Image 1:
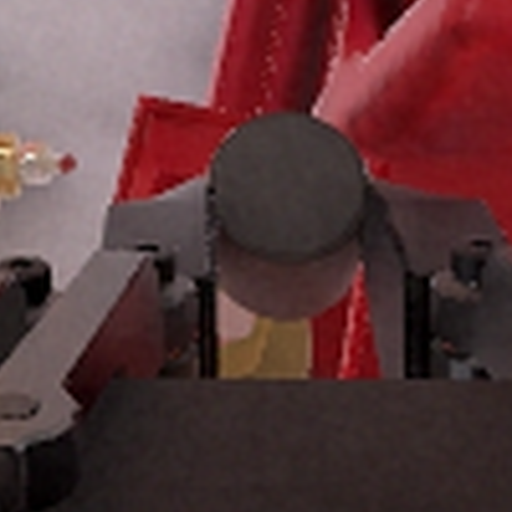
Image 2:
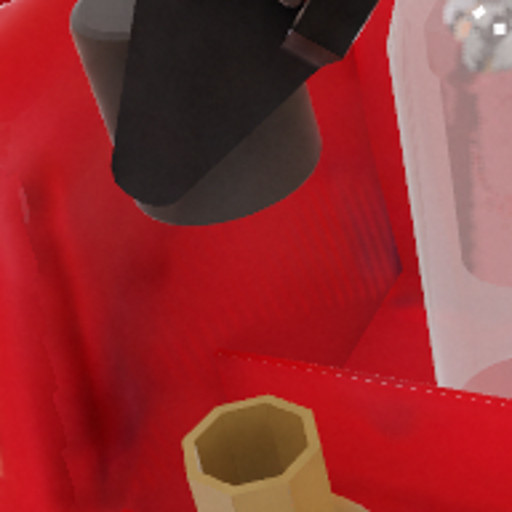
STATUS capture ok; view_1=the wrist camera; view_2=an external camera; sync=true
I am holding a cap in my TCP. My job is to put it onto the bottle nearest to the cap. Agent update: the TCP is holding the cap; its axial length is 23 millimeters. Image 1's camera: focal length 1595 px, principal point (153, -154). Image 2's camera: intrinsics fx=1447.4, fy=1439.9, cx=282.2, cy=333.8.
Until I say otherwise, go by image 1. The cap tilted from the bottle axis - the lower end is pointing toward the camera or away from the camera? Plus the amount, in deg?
4 degrees toward
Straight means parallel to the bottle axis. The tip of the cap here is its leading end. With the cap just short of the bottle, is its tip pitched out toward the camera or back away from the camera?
Out toward the camera
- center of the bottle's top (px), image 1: (216, 302)
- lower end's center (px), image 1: (283, 248)
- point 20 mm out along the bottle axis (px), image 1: (215, 266)
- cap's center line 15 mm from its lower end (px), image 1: (286, 207)
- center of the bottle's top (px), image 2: (250, 443)
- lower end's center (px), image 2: (228, 173)
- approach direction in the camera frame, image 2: [0.18, 0.77, 0.61]
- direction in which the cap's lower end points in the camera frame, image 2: [0.25, 0.77, 0.59]
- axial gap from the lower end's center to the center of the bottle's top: 32 mm
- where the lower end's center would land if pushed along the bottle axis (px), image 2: (280, 389)
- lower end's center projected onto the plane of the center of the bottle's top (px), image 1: (277, 310)
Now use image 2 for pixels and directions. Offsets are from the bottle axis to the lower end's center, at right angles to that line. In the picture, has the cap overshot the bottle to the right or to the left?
It has overshot to the right.
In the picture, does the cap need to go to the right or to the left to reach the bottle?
It needs to go to the left.
